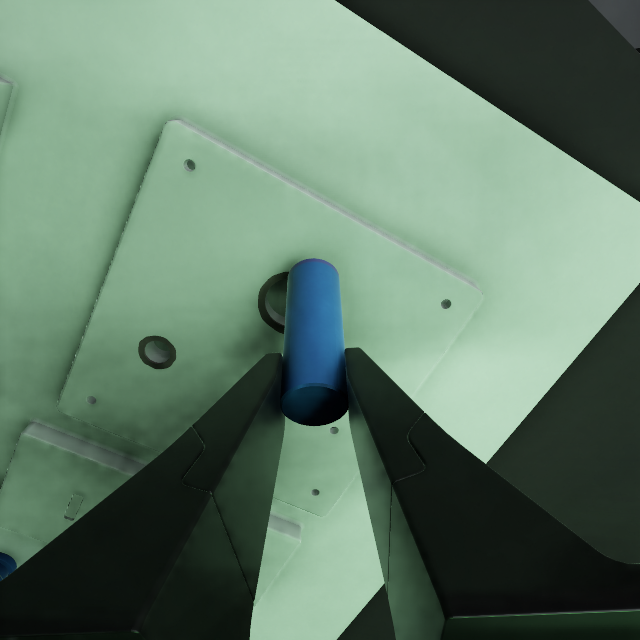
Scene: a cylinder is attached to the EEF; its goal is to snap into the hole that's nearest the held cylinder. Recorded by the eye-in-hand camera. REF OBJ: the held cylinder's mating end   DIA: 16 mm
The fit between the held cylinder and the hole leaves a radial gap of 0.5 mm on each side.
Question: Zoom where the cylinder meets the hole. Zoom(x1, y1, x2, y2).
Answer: zoom(160, 150, 460, 450)
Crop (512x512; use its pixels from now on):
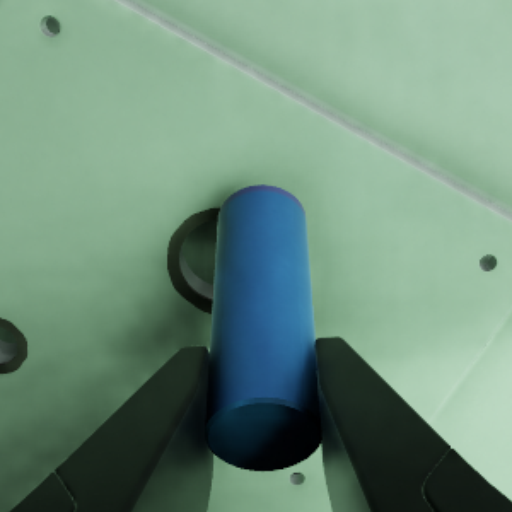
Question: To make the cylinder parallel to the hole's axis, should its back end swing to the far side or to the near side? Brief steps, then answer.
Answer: If it were straight, the cylinder would be seen about 18° from end-on
It's seen about 37° from end-on
Its back end leans 37 - 18 = 19° to the far side, so its leading end points to the near side
=> Near side
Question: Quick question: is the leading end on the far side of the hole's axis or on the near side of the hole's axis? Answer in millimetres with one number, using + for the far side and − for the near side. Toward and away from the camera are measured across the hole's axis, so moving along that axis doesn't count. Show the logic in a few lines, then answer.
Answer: Leading end at (262, 219), hole at (223, 261)
Gap along the axis ≈ 3.8 mm
Pushed straight in, it lands at (262, 213)
Its miss has a component of 50.3 px to the near side
Scale that way ≈ 5.02 px/mm
Offset = 50.3 / 5.02 = 10.0 mm
=> -10.0
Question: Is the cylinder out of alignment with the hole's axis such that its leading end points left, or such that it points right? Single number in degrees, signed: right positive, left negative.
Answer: -1
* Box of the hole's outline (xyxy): [179, 218, 268, 302]
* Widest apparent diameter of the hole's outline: 90 px
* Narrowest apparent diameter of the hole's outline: 83 px
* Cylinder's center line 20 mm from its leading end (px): (262, 293)
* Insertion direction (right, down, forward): [-0.02, -0.39, 0.92]
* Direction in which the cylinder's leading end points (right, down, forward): [-0.02, -0.67, 0.74]
